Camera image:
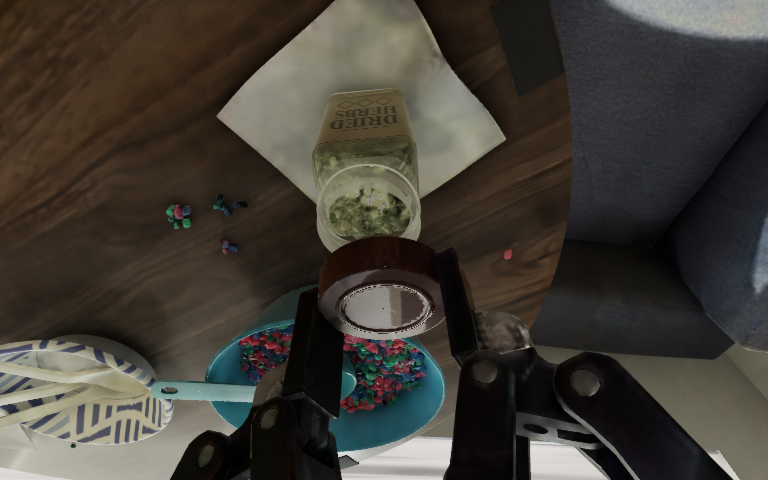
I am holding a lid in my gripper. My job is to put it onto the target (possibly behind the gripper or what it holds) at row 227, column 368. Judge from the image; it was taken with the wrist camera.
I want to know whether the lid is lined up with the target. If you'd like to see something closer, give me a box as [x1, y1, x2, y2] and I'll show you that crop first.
[240, 150, 510, 420]
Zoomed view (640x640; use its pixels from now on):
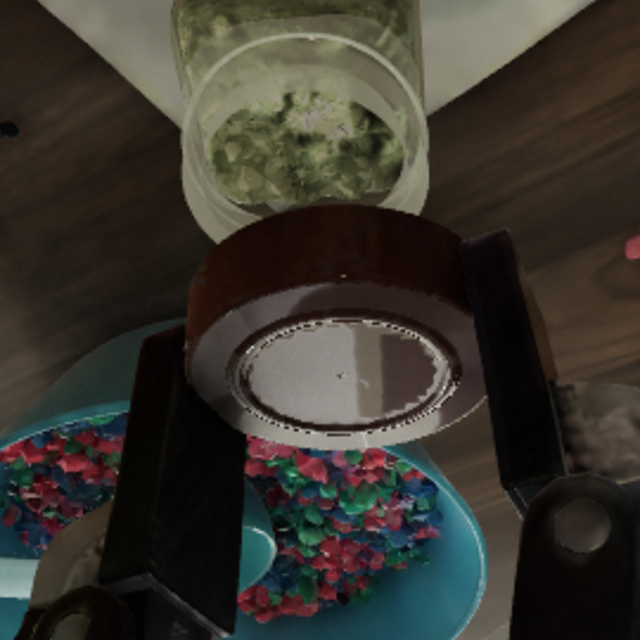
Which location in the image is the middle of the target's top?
(305,182)
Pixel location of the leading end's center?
(341,305)
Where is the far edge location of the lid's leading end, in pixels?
(341,385)
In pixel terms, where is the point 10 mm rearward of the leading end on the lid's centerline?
(343,362)
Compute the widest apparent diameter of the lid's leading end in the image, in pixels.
303 px
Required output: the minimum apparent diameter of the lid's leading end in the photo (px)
182 px
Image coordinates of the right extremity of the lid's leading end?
(492,302)
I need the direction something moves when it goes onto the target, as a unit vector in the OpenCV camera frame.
[-0.03, -0.60, 0.80]
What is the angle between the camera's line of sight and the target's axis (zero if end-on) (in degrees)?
35°
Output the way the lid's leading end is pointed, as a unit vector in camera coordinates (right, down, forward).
[-0.03, -0.74, 0.68]
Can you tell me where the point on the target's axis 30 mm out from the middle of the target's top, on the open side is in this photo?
(304,319)
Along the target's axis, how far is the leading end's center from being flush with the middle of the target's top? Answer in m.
0.0142 m
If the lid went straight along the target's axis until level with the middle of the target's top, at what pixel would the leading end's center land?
(339,245)
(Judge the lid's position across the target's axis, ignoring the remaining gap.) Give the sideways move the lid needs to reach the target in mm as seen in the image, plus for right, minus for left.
-5.0 mm
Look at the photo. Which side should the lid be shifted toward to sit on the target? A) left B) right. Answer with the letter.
A
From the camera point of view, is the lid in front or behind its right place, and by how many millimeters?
Behind, 12.4 mm
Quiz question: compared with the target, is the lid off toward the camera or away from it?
Away from it
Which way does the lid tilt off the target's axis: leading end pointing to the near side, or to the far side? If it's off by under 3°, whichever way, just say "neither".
near side
